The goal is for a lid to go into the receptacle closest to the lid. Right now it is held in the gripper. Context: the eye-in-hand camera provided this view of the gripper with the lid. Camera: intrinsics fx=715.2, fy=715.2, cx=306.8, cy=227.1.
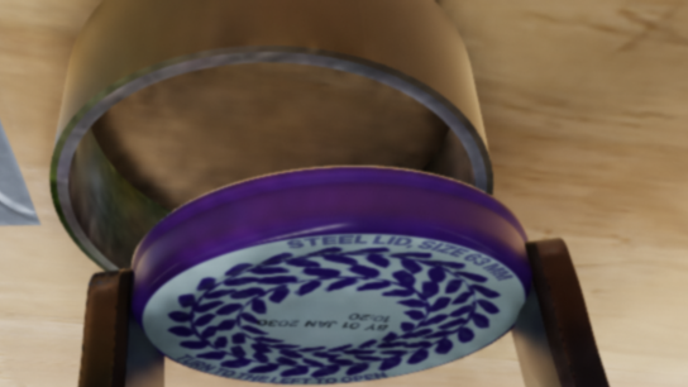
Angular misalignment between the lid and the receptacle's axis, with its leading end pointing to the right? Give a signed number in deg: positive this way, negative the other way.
-2
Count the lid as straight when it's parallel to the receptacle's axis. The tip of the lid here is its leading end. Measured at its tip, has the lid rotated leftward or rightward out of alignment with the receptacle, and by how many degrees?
Leftward, 2°
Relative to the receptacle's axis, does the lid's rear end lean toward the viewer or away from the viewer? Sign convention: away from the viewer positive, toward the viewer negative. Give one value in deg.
5
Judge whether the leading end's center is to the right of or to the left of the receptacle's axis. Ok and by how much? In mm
Right, 9.8 mm
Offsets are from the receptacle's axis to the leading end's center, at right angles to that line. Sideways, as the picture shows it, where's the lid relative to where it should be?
Too far right
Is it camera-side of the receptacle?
Yes.
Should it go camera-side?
No.
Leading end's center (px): [329, 275]
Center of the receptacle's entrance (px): [274, 214]
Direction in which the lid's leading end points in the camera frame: [-0.05, -0.87, 0.50]
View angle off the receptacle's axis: 54 degrees
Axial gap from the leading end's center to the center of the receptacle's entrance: 17.3 mm
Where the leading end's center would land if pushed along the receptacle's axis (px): [326, 195]
